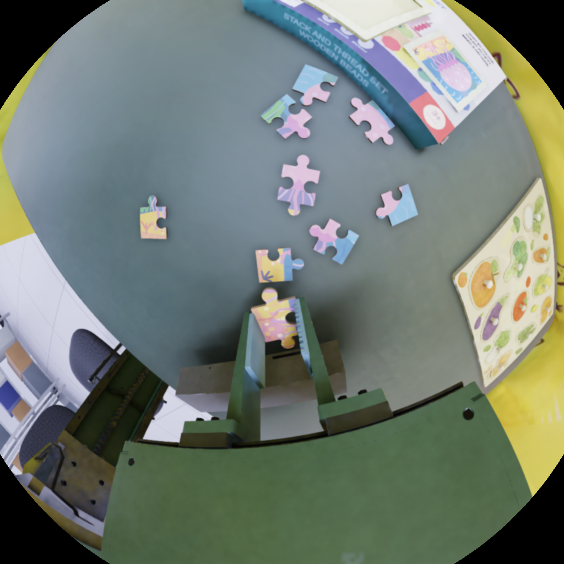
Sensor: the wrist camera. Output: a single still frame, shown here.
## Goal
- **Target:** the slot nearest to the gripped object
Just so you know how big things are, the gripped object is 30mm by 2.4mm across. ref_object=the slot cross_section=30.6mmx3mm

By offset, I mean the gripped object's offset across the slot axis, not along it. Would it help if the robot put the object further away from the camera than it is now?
Yes

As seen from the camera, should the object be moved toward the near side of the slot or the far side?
far

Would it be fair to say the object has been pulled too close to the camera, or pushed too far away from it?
pulled

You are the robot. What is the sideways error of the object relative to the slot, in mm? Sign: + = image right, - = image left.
+3 mm

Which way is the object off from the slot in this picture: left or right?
right

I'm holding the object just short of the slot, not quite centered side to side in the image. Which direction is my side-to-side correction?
Leftward.

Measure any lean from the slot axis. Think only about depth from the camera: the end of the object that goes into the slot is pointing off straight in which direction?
Toward the camera
